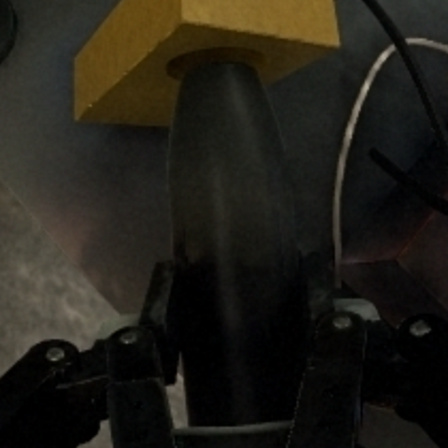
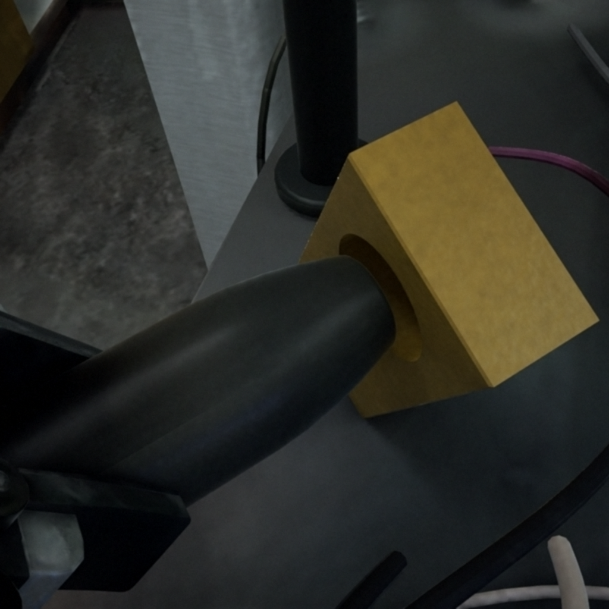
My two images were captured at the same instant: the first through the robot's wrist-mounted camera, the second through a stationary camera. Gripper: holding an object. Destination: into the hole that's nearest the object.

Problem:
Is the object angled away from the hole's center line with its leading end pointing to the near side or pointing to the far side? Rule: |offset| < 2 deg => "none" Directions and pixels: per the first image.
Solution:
none
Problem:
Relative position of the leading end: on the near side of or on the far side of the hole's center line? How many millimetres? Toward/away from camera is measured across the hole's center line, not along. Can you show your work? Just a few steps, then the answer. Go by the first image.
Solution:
The first image: leading end at (219, 71), hole at (217, 66)
The second image: leading end at (369, 298), hole at (378, 298)
Let g be the gap along the axis, d the offset away from the first image's camera, and s the offset to the right in the first image
s ≈ 0.4 mm
In the first image it looks 1.6 mm out along the axis: 0.94 g + 0.33 d = 1.6
In the second image it looks -1.1 mm across the axis (down is positive): 0.58 d + 0.82 s = -1.1
Solving: g = 2.6 mm, d = -2.5 mm
Final answer: 2.5 mm to the near side
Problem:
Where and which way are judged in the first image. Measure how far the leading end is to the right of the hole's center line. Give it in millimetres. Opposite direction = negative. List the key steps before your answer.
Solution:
Leading end at (219, 71), hole at (217, 66)
Gap along the axis ≈ 2.6 mm
Pushed straight in, it lands at (218, 64)
Its miss has a component of 1.3 px right
Scale that way ≈ 3.01 px/mm
Offset = 1.3 / 3.01 = 0.4 mm
Final answer: 0.4
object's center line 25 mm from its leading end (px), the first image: (225, 146)
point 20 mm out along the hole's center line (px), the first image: (221, 124)
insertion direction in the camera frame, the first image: [-0.08, -0.97, 0.24]
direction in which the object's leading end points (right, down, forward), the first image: [-0.09, -0.97, 0.22]
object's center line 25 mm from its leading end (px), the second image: (282, 349)
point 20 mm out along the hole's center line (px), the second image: (309, 337)
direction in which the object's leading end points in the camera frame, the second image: [0.84, -0.48, 0.24]
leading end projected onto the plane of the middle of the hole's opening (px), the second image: (378, 293)
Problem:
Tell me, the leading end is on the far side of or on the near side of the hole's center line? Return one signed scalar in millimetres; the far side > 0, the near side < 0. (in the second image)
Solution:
-2.3
